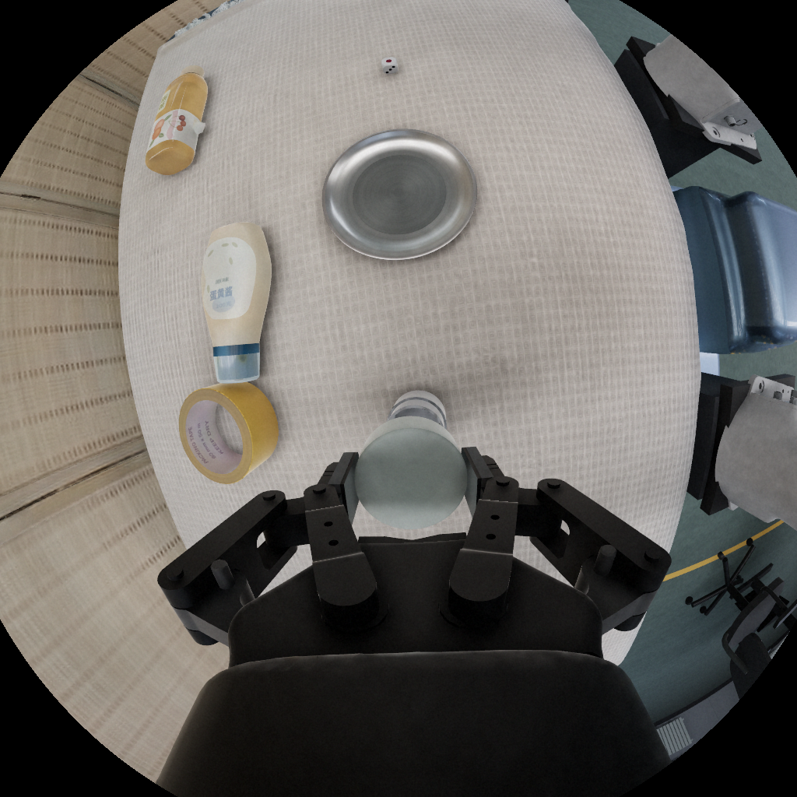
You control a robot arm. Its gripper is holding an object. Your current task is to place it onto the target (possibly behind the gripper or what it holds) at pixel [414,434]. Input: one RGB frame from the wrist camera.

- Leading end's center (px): (410, 464)
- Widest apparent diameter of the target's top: 60 px
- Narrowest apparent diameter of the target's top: 56 px
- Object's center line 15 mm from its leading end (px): (410, 476)
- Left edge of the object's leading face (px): (361, 454)
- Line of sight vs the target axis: 18.7 degrees
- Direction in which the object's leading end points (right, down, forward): [0.03, -0.19, 0.98]
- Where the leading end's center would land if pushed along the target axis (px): (419, 423)
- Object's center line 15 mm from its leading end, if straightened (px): (407, 477)

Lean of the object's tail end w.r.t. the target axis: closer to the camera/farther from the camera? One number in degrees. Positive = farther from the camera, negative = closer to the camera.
-1.8

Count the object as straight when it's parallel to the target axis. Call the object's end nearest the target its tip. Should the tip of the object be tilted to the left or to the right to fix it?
The tip should be tilted to the right.

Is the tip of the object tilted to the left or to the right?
The tip is tilted to the left.

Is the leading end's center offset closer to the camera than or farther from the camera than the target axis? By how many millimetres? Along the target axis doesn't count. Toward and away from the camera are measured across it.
9 mm closer

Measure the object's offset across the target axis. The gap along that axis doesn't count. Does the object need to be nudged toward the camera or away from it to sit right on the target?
Away from it

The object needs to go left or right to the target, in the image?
Left

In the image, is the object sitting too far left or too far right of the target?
Right
